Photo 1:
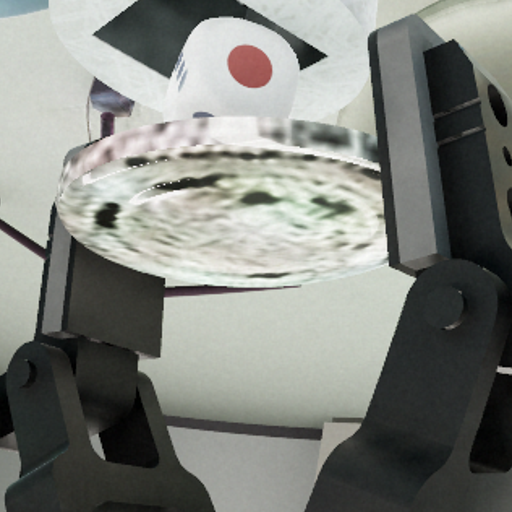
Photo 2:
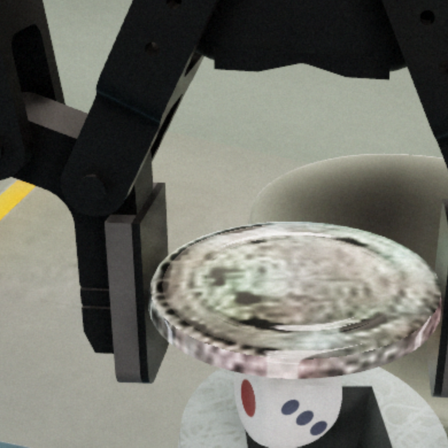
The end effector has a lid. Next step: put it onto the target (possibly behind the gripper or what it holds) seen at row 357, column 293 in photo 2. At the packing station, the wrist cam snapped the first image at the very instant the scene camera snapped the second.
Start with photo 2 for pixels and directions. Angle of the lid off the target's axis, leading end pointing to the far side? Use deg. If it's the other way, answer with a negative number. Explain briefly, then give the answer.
Leading end at [297, 296]
10 mm back along its center line: [299, 252]
If it were straight, that would be at [305, 255]
The difference has a component of 2.4 px to the far side
At about 2.62 px/mm, that's 2.4 / 2.62 = 0.9 mm
Its rear end leans asin(0.9 / 10) = 5° that way, so its leading end points to the near side
Answer: -5
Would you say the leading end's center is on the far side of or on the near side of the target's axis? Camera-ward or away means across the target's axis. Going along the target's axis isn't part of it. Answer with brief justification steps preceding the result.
Photo 2: leading end at [297, 296], target at [293, 357]
Photo 1: leading end at [248, 208], target at [219, 135]
Let g be the gap along the axis, d the offset away from photo 2's camera, and s the offset to the right in photo 2
s ≈ -1.5 mm
In photo 2 it looks 12.3 mm out along the axis: 0.78 g + 0.62 d = 12.3
In photo 1 it looks 7.0 mm across the axis (right is positive): 0.7 d - 0.71 s = 7.0
Solving: g = 9.0 mm, d = 8.5 mm
Answer: Far side
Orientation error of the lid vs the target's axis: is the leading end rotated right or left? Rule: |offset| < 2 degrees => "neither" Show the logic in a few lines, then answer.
Leading end at [297, 296]
10 mm back along its center line: [299, 252]
If it were straight, that would be at [305, 255]
The difference has a component of 6.7 px left
At about 4.96 px/mm, that's 6.7 / 4.96 = 1.4 mm
Its rear end leans asin(1.4 / 10) = 8° that way, so its leading end points right
Answer: Right
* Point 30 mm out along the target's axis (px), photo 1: [178, 315]
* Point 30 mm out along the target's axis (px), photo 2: [317, 231]
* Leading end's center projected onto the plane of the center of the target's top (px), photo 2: [291, 330]
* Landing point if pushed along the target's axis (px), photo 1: [258, 158]
